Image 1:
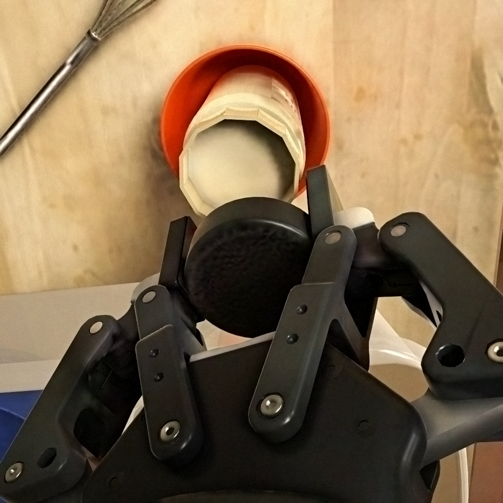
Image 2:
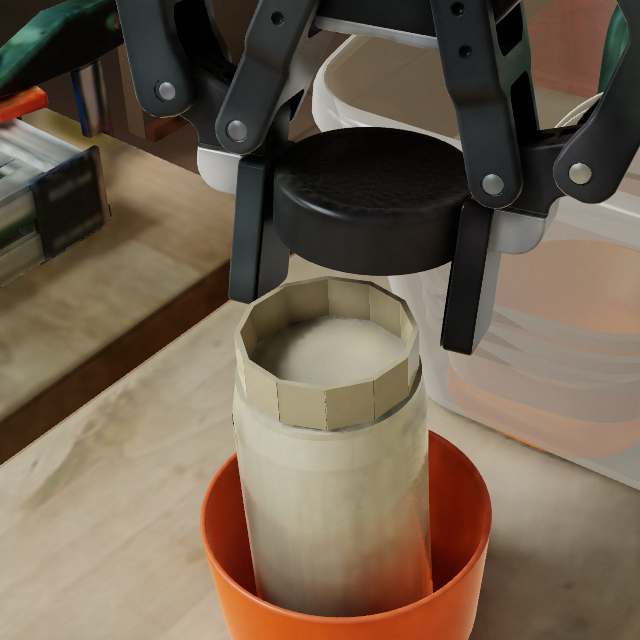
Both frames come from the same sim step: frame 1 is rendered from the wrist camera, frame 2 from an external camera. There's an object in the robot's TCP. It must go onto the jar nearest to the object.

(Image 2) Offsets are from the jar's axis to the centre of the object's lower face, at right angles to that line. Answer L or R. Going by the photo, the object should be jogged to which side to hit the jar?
L

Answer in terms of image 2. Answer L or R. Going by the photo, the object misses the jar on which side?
R

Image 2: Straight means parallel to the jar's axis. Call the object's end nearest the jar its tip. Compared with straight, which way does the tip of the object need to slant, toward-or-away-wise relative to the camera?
Away from the camera

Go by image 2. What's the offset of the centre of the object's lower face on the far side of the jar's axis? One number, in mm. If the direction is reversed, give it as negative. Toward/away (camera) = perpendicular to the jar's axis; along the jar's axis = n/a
23.7

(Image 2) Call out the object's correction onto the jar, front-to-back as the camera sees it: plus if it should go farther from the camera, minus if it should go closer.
-23.7 mm
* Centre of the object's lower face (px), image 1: [259, 258]
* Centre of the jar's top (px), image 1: [239, 175]
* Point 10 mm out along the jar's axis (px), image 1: [236, 185]
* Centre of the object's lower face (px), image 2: [373, 226]
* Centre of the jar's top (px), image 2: [326, 329]
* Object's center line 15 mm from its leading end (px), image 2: [378, 169]
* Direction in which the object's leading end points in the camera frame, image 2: [-0.04, 0.85, 0.53]
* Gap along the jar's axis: 12.5 mm
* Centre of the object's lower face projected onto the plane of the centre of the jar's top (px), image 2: [375, 268]
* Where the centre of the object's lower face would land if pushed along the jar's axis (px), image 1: [261, 242]

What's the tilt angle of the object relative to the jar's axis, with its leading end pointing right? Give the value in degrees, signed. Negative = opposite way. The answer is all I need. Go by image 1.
-1

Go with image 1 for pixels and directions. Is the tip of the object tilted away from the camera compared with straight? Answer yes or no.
no

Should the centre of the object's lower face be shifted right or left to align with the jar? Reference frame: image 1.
Left

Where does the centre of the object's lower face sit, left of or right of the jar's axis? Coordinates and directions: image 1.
Right
